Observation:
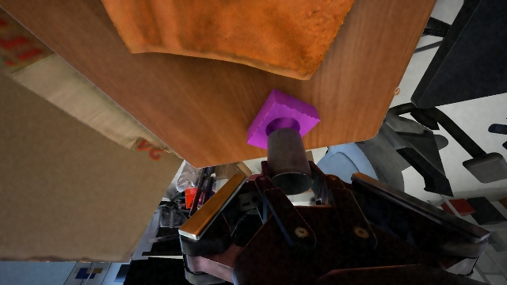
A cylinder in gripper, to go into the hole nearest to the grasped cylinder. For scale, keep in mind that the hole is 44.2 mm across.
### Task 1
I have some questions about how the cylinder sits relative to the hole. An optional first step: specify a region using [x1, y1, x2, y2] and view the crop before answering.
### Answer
[200, 80, 340, 220]
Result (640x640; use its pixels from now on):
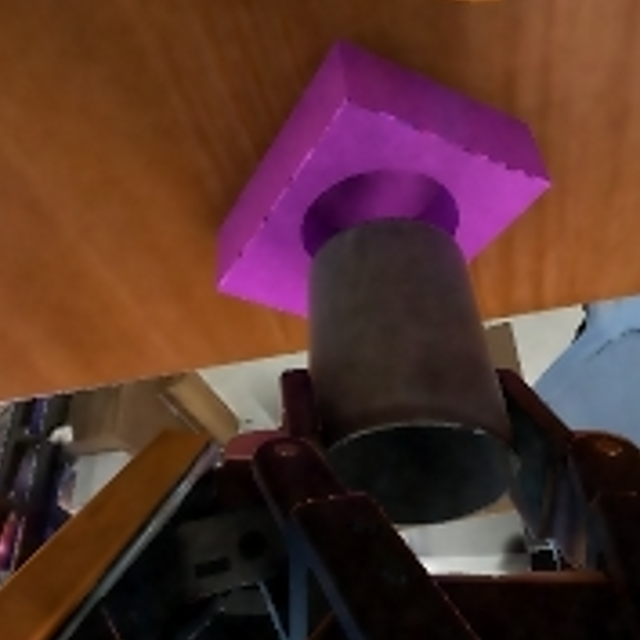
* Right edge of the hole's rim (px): [459, 215]
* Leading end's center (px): [385, 276]
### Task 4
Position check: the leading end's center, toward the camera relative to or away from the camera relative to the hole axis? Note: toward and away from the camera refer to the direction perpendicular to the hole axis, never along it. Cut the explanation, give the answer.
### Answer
Away
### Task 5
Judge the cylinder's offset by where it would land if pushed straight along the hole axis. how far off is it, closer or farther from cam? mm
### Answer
farther, 4.1 mm
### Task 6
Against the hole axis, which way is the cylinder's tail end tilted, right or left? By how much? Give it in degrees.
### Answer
1.0° left
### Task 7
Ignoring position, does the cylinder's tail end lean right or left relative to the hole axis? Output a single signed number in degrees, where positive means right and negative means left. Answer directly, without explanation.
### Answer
-1.0
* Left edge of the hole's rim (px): [302, 242]
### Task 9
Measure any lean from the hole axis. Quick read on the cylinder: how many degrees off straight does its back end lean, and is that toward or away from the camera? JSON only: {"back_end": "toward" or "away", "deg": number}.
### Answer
{"back_end": "toward", "deg": 5.3}
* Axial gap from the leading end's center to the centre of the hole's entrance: 14.3 mm
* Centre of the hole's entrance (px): [379, 229]
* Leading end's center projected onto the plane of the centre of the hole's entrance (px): [379, 239]
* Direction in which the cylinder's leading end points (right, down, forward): [0.05, -0.71, 0.70]
